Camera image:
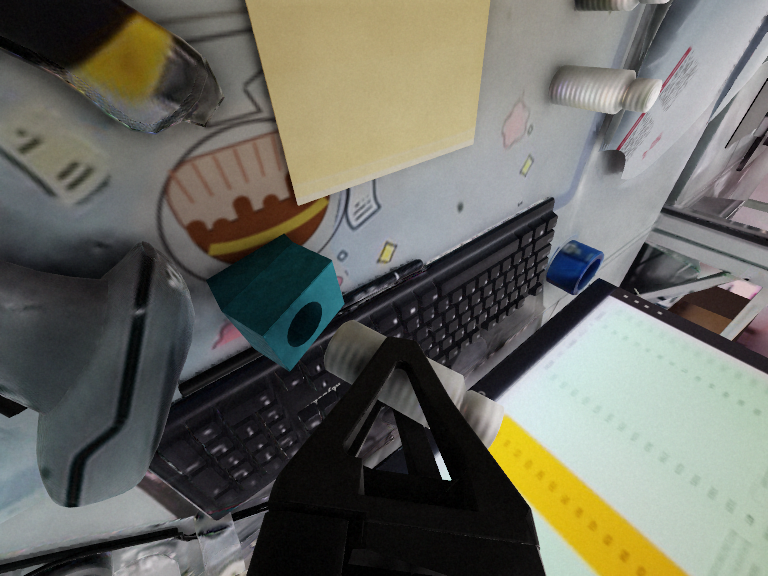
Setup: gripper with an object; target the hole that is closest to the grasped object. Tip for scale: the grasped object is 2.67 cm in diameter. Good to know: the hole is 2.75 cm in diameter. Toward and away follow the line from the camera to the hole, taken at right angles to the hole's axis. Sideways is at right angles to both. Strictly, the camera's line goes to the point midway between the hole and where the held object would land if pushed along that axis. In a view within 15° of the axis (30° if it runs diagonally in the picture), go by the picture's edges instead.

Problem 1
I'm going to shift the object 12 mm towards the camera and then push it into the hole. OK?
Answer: No. That move goes the wrong way. Swing the object's back end 6° towards the camera, pivoting on its leading end. Shift the object 12 mm away from the camera. Then push it straight in.
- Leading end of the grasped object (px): [337, 343]
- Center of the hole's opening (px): [305, 324]
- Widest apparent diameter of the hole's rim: 52 px
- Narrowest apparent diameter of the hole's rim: 25 px
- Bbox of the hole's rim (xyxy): [287, 301, 322, 347]
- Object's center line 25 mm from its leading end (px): [382, 367]
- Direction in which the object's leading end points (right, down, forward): [-0.88, -0.41, 0.25]
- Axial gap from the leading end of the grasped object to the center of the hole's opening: 27 mm
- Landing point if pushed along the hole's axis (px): [295, 318]
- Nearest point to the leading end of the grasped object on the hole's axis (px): [346, 347]
